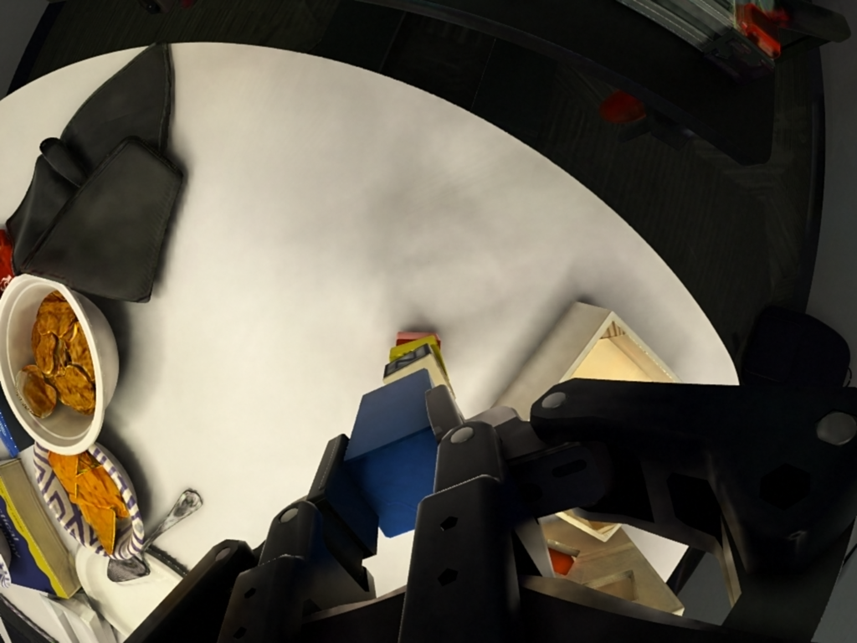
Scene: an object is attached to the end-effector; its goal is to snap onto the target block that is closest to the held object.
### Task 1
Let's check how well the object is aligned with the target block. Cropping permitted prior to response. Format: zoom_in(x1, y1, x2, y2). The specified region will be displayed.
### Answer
zoom_in(280, 290, 520, 530)
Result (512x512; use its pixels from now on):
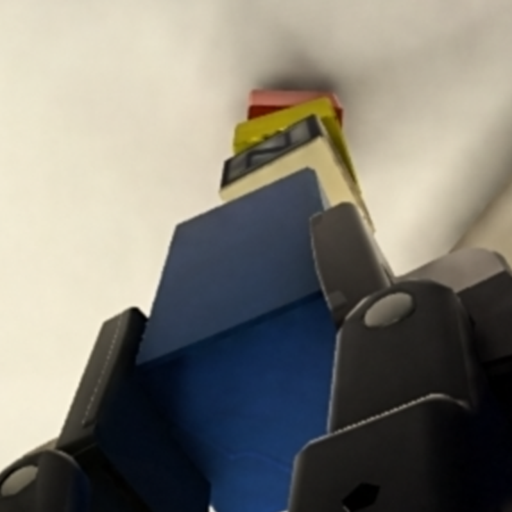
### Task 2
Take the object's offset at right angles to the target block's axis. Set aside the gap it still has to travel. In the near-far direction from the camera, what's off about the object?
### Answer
It's too near the camera.
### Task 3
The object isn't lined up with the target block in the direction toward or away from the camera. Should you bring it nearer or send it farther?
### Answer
Farther
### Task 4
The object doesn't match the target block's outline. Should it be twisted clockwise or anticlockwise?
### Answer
anticlockwise
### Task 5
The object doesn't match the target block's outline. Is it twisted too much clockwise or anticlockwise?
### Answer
clockwise
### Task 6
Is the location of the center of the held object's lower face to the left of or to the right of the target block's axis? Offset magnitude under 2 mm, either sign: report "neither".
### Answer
Left
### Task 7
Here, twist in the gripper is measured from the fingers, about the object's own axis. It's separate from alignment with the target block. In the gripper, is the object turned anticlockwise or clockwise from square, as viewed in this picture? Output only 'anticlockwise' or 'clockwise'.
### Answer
clockwise
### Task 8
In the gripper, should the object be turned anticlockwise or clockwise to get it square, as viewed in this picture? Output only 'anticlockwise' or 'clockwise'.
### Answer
anticlockwise
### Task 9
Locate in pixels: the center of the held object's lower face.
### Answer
[273, 261]
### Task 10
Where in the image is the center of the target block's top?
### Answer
[297, 213]
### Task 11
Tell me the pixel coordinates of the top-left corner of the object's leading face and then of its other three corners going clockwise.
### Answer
[169, 226], [311, 163], [373, 292], [237, 350]
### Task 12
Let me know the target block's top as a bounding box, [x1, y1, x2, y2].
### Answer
[215, 134, 378, 289]
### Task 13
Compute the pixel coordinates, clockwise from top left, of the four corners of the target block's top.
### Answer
[215, 190], [323, 134], [378, 235], [273, 289]
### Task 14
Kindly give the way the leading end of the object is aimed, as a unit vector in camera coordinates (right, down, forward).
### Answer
[-0.06, -0.14, 0.99]
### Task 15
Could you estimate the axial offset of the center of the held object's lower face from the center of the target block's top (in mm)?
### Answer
47.3
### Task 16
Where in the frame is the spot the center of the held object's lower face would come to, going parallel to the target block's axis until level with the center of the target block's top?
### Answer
[270, 191]
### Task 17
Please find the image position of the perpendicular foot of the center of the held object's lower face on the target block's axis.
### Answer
[308, 288]
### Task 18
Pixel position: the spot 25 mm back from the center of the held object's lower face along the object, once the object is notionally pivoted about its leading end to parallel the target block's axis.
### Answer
[275, 315]
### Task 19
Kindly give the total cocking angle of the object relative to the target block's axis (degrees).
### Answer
0.1
